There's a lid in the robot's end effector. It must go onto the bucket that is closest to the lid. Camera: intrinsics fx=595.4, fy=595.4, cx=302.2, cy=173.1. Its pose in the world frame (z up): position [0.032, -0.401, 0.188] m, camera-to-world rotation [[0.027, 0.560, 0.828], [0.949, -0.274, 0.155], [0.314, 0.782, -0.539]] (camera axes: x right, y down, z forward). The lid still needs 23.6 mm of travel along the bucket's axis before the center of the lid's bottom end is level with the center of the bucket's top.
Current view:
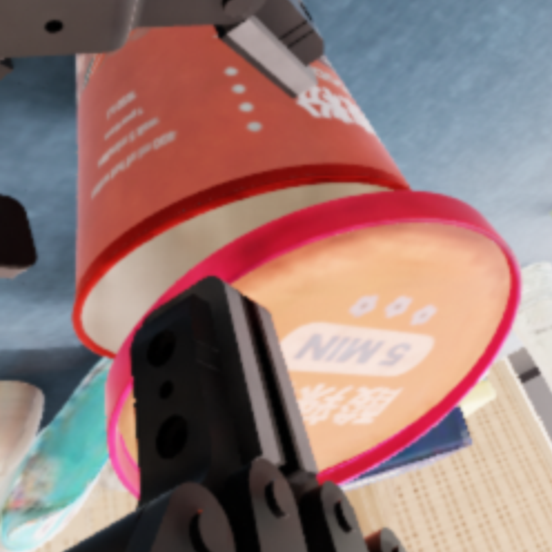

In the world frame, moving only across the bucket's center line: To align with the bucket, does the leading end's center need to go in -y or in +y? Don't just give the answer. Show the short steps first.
Move right ≈ -10.3 mm, along [-0.07, 1.00, 0.00]
Move away from the camera ≈ -0.7 mm, along [1.00, 0.07, 0.00]
y: -10.3 × 1.0 + -0.7 × 0.07 = -10.3 mm
Answer: -y

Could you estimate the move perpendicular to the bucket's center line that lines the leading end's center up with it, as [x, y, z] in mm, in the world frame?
[0.0, -10.3, 0.0]

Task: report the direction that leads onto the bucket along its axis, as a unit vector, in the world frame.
[0.00, 0.00, -1.00]

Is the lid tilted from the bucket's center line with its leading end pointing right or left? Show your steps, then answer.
Leading end at [320, 349]
10 mm back along its center line: [332, 378]
If it were straight, that would be at [331, 382]
The difference has a component of 2.2 px right
At about 3.55 px/mm, that's 2.2 / 3.55 = 0.6 mm
Its tail end leans asin(0.6 / 10) = 3° that way, so its leading end points left
Answer: left

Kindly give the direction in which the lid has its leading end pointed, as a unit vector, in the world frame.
[0.25, -0.04, -0.97]

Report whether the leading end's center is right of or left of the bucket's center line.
right

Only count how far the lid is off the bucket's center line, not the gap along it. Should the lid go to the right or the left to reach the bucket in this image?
The left

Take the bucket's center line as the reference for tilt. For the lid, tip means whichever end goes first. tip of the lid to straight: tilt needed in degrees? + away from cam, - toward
-14°

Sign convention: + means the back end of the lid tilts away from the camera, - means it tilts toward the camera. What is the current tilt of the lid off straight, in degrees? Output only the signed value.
-14

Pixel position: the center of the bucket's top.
[263, 288]

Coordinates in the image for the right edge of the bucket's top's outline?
[430, 230]

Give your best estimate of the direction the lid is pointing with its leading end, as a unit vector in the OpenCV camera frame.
[-0.34, -0.61, 0.72]

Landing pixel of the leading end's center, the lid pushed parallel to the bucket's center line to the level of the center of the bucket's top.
[295, 278]
